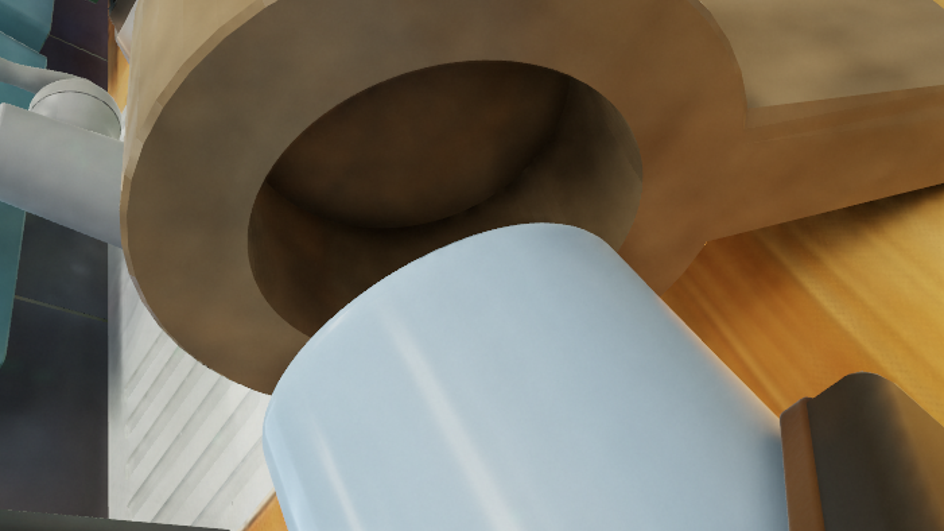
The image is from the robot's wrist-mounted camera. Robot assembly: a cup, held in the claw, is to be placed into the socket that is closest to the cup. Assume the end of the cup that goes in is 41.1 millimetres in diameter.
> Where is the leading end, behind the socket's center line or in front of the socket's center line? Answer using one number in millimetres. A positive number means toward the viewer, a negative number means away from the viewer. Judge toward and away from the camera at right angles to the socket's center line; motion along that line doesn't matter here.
-0.8
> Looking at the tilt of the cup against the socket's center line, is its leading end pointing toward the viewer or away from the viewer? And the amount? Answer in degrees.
toward, 8°
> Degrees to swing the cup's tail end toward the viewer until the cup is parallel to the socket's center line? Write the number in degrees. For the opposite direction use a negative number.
8
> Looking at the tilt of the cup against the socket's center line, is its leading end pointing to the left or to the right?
left
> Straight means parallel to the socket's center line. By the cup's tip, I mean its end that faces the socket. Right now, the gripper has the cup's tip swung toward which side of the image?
Left
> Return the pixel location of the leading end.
(445, 360)
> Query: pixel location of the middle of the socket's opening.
(451, 233)
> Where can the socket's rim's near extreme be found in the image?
(406, 72)
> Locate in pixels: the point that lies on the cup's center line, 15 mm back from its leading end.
(526, 494)
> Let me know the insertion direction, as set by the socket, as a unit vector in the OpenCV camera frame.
[-0.21, -0.70, 0.68]
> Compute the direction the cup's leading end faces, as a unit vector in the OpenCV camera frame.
[-0.46, -0.69, 0.56]
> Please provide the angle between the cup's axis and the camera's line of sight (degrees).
63°
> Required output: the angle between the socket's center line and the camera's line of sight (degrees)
47°
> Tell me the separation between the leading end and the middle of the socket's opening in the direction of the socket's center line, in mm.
15.1 mm
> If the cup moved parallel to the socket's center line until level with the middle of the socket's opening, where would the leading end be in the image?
(414, 250)
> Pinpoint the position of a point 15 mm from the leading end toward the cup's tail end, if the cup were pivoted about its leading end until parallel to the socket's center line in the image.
(486, 502)
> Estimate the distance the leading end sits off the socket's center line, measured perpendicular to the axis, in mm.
4.5 mm
